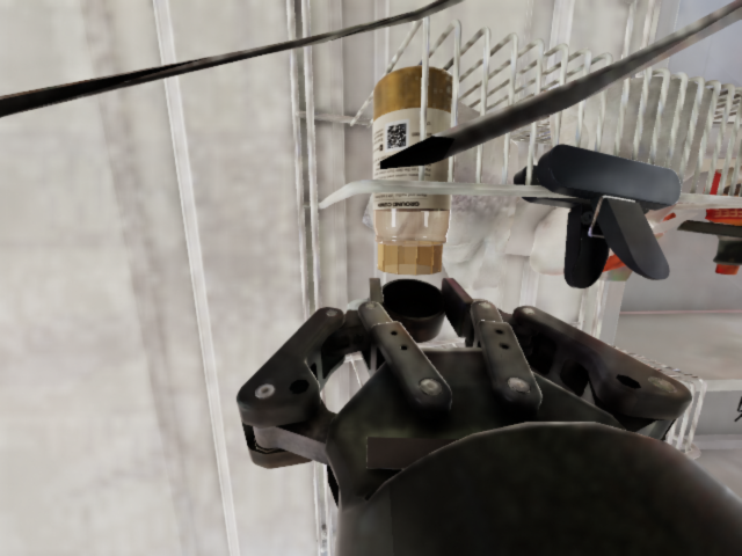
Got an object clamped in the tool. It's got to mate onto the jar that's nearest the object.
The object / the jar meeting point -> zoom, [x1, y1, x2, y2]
[350, 210, 480, 340]
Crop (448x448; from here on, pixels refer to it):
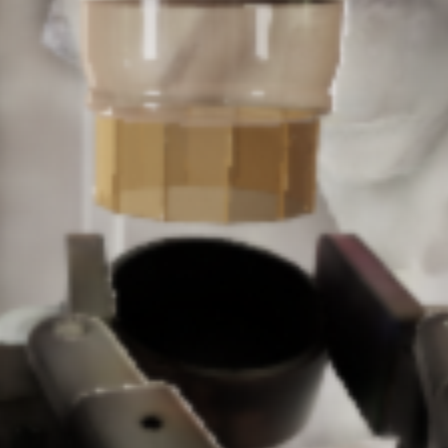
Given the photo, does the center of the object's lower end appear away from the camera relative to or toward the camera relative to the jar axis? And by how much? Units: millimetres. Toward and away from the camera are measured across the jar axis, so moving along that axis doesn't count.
Unclear from this view: somewhere between 9.0 mm toward and 8.0 mm away. A closer look or another angle would help.
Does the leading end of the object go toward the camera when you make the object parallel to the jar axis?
no
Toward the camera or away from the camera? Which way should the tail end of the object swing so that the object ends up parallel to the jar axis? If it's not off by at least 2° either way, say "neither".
toward
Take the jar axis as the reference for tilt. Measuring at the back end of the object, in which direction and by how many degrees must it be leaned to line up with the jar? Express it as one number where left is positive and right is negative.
-5°
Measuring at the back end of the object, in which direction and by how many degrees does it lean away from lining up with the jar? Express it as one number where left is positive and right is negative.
+5°
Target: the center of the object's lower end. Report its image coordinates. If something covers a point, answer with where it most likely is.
(214, 299)
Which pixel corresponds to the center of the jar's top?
(204, 203)
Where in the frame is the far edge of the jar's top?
(205, 186)
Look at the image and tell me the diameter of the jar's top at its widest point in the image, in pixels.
218 px
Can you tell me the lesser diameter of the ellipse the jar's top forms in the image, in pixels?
37 px
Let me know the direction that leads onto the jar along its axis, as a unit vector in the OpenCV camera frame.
[0.00, -0.98, -0.21]
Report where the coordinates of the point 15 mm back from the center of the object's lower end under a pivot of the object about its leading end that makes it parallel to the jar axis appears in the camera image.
(211, 375)
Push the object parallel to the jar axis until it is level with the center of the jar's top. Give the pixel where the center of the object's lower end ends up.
(218, 200)
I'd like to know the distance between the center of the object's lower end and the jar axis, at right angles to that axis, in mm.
4.0 mm
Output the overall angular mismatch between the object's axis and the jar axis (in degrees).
20°
